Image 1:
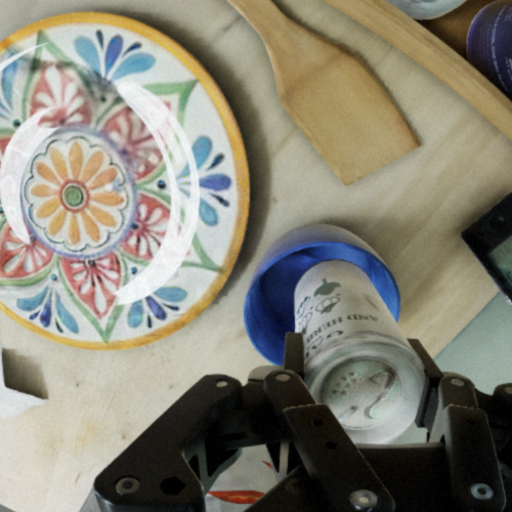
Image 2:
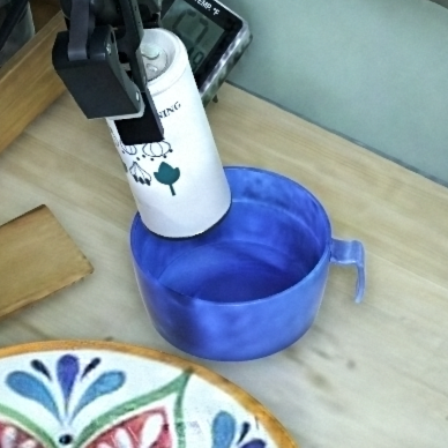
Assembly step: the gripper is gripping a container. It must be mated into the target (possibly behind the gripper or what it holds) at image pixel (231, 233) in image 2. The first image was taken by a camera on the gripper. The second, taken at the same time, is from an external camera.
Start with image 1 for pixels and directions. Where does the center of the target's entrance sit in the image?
[323, 316]
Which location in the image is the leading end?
[334, 298]
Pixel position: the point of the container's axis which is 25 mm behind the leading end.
[338, 313]
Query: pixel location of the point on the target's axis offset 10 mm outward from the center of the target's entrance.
[325, 324]
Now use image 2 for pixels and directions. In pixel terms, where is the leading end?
[186, 207]
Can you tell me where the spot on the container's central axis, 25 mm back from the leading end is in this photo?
[176, 174]
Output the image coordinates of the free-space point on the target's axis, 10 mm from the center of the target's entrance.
[230, 220]
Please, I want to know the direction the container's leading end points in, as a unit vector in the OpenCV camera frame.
[0.20, 0.69, 0.70]
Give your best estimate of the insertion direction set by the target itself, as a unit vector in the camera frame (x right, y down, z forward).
[0.01, 0.73, 0.68]
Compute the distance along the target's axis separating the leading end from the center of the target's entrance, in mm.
15.9
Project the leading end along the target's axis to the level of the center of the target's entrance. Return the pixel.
[187, 228]
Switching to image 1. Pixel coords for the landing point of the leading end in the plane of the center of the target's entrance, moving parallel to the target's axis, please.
[331, 285]
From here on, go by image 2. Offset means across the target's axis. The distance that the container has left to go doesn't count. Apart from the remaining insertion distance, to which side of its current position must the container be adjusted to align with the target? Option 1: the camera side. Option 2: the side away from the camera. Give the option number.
1
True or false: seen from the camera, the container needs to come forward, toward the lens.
True
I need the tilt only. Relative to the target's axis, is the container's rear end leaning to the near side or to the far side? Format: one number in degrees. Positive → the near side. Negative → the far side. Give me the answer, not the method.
2
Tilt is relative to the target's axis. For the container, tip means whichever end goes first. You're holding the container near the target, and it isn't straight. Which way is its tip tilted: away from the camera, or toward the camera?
away
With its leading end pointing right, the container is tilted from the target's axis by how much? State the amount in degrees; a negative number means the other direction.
11
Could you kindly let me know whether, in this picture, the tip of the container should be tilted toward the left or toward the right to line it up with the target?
The tip should be tilted toward the left.
